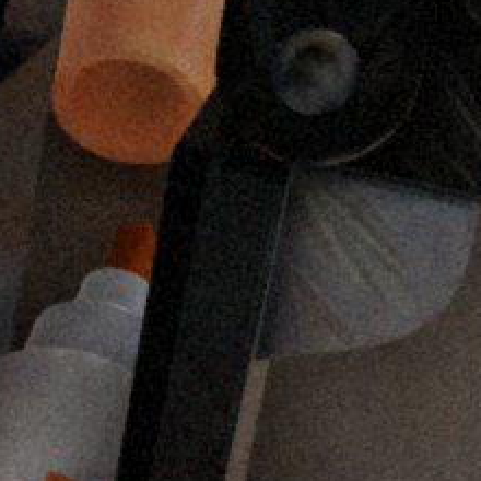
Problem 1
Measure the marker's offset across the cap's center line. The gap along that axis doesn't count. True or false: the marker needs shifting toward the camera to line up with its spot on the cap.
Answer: False

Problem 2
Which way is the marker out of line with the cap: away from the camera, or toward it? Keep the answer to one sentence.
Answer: It is out of line toward the camera.

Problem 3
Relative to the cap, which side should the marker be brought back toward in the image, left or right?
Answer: Left

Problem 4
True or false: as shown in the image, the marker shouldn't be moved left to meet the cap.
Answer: False

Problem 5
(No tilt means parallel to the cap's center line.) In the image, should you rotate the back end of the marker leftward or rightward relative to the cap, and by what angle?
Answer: Rightward, 5°
